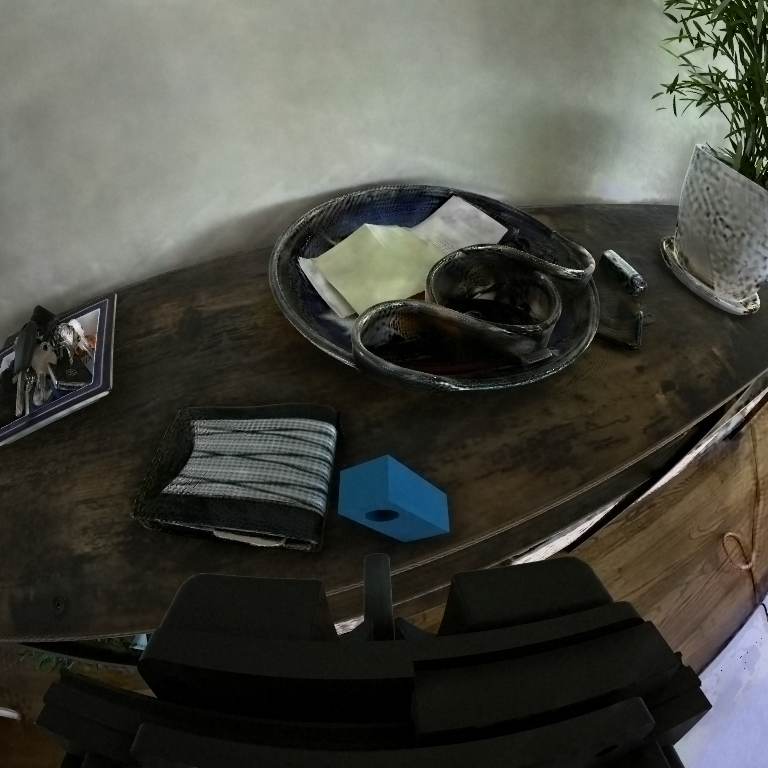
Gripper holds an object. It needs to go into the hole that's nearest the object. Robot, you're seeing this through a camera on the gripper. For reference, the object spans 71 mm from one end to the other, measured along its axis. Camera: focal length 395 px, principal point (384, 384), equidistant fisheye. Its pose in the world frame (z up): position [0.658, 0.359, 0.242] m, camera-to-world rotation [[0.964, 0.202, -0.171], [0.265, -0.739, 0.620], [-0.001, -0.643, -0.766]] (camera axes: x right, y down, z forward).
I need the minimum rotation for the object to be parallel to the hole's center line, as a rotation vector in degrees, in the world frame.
[5, 1, -2]

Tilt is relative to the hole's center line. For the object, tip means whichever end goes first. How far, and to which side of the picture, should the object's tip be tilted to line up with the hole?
1.8° to the right

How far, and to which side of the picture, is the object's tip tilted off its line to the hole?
1.8° to the left

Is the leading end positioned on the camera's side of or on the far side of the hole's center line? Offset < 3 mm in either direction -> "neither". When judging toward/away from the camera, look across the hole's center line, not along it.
neither

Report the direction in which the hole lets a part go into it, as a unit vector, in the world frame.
[-0.27, 0.96, 0.00]

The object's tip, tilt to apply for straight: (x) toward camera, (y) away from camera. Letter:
x

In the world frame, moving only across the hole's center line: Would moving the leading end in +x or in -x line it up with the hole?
+x

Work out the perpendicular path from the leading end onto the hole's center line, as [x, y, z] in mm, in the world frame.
[2.3, 0.6, 0.5]
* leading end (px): (376, 555)
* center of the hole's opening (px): (381, 515)
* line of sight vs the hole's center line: 69.1°
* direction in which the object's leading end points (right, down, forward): [-0.04, -0.71, 0.70]
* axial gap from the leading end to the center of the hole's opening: 18.8 mm
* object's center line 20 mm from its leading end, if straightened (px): (376, 600)
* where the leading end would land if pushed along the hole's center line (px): (376, 516)
